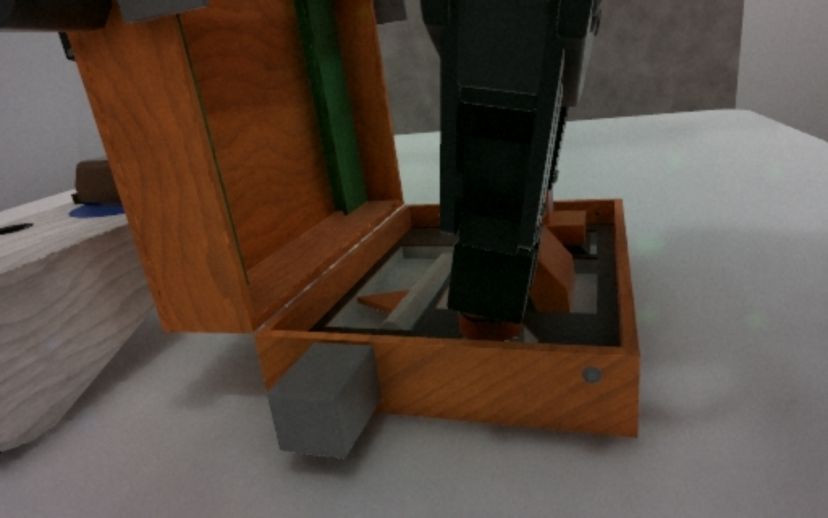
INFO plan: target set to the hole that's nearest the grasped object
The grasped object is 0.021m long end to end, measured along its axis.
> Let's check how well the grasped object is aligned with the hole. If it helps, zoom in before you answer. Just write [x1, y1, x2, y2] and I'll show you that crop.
[390, 250, 560, 420]
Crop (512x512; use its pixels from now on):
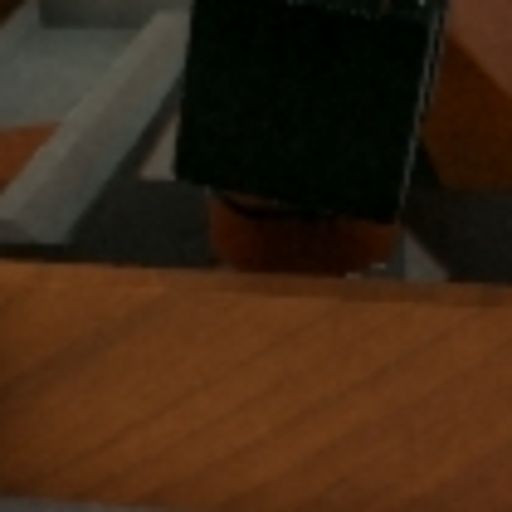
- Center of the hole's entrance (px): [327, 268]
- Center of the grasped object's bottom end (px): [307, 245]
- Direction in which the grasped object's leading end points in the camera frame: [0.12, 0.94, 0.33]
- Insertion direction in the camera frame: [0.11, 0.93, 0.34]
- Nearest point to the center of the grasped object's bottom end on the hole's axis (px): [326, 257]
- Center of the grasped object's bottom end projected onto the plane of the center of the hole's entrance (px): [308, 256]
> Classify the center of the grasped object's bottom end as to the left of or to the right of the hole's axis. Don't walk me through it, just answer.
Left
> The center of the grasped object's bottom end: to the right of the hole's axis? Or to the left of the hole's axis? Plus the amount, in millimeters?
2 mm left
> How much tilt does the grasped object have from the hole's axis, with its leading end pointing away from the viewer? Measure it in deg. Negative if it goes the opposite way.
-0.7
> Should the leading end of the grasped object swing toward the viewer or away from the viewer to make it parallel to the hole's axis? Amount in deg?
0.7 degrees away
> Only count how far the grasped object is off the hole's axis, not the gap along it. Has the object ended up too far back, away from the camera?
Yes
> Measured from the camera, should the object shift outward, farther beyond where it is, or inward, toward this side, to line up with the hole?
Inward
